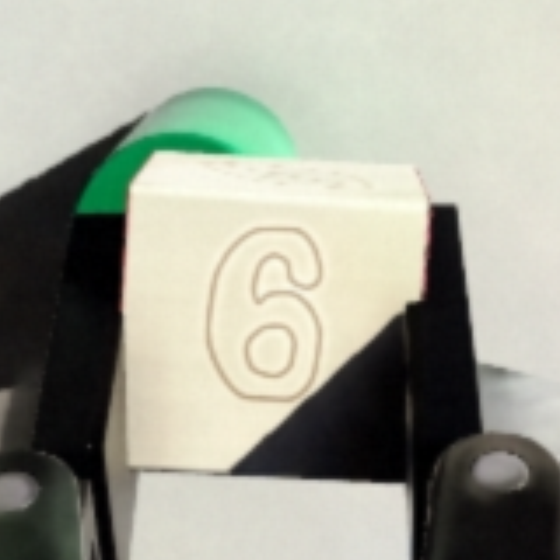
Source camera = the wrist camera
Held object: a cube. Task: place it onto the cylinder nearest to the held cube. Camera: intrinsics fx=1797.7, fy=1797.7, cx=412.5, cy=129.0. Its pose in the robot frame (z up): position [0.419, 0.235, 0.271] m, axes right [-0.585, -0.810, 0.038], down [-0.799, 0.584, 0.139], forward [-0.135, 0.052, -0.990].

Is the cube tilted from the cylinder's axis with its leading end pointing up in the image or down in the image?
down
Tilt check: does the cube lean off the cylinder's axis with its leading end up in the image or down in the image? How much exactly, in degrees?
down, 2 degrees
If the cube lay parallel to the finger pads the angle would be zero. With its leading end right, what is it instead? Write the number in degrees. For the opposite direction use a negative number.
0
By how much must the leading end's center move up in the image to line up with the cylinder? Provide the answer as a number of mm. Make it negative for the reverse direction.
-0.1
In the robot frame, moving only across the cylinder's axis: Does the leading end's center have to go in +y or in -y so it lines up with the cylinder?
+y
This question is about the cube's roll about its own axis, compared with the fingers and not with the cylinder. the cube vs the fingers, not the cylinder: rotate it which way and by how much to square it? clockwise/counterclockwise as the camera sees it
counterclockwise, 5°
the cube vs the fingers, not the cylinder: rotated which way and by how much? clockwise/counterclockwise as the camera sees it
clockwise, 5°
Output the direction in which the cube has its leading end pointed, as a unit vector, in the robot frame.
[-0.02, 0.03, -1.00]
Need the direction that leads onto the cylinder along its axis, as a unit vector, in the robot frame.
[0.00, 0.00, -1.00]
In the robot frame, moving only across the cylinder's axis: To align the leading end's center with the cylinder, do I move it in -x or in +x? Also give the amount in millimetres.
+x, 7.9 mm
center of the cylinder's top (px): (177, 244)
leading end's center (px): (277, 281)
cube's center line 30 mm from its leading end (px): (269, 339)
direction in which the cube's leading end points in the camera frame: [-0.05, -0.11, 0.99]
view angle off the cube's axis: 11 degrees
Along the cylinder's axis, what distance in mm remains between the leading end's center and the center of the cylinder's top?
Unclear from nearly end-on: roughly 3 to 28 mm. A look from the side would help.
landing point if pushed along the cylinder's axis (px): (283, 243)
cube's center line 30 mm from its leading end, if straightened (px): (266, 348)
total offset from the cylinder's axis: 13.6 mm
